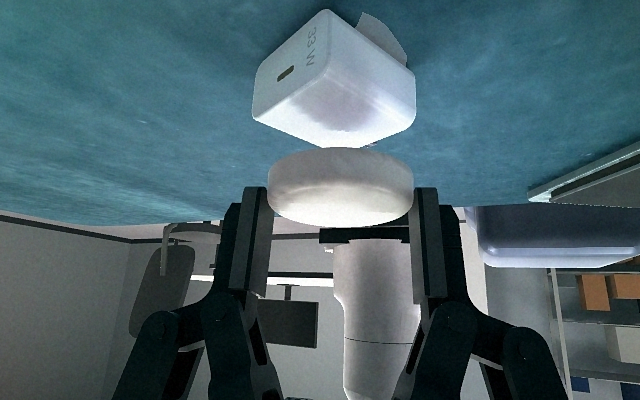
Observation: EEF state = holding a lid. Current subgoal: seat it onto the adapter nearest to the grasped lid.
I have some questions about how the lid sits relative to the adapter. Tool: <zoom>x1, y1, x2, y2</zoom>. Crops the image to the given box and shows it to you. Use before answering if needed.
<zoom>200, 0, 560, 360</zoom>
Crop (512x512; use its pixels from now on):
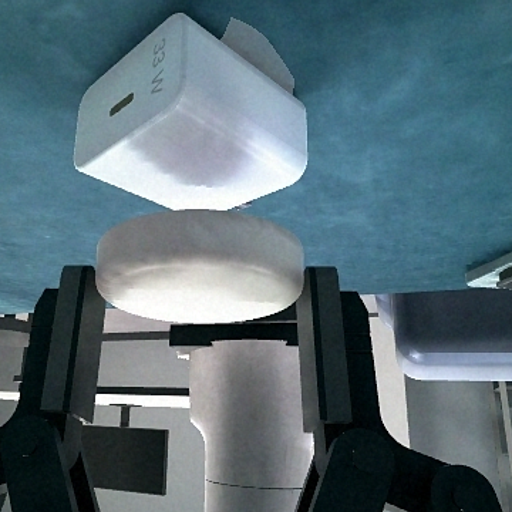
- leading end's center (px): [198, 256]
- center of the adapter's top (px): [187, 177]
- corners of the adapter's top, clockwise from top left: [74, 172], [171, 107], [301, 182], [198, 222]
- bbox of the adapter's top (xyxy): [74, 107, 301, 222]
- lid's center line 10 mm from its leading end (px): [198, 290]
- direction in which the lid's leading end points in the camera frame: [0.04, -0.94, 0.33]

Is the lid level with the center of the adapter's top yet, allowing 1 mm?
no
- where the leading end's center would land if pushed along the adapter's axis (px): [201, 169]

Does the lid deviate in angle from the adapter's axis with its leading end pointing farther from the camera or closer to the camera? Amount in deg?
farther, 3°

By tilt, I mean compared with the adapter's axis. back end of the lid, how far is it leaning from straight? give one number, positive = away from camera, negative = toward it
-3°

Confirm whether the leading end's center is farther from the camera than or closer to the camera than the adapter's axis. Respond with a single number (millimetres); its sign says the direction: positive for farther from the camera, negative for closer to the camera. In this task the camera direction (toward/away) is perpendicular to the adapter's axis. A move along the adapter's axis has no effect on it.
-5.2
